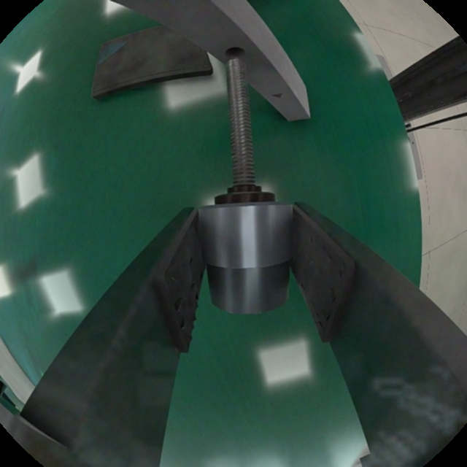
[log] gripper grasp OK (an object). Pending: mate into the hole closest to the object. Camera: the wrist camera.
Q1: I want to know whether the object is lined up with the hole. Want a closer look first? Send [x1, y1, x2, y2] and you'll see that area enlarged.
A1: [190, 10, 310, 130]
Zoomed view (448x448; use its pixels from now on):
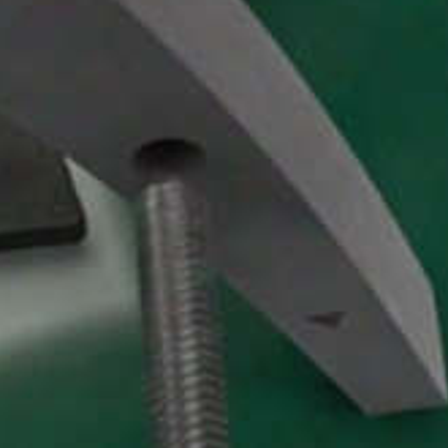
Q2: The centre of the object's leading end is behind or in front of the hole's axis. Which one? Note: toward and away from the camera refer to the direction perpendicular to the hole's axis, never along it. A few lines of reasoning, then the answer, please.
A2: Leading end at (170, 203), hole at (168, 159)
Gap along the axis ≈ 9.6 mm
Pushed straight in, it lands at (166, 143)
Its miss has a component of 16.3 px toward the viewer
Scale that way ≈ 5.0 px/mm
Offset = 16.3 / 5.0 = 3.3 mm
So: In front
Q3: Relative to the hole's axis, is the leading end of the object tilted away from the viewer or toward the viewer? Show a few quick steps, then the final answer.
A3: Leading end at (170, 203)
30 mm back along its center line: (189, 437)
If it were straight, that would be at (186, 444)
The difference has a component of 5.8 px toward the viewer
At about 3.21 px/mm, that's 5.8 / 3.21 = 1.8 mm
Its tail end leans asin(1.8 / 30) = 3° that way, so its leading end points away from the viewer
So: Away
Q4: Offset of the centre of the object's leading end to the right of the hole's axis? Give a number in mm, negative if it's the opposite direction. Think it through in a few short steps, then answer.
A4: Leading end at (170, 203), hole at (168, 159)
Gap along the axis ≈ 9.6 mm
Pushed straight in, it lands at (166, 143)
Its miss has a component of 1.4 px to the left
Scale that way ≈ 8.77 px/mm
Offset = 1.4 / 8.77 = 0.2 mm
So: -0.2
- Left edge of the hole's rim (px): (131, 162)
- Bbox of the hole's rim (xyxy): [131, 137, 206, 180]
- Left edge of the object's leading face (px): (133, 206)
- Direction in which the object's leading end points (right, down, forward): [-0.06, -0.99, -0.12]
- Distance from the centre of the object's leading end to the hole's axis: 3.3 mm
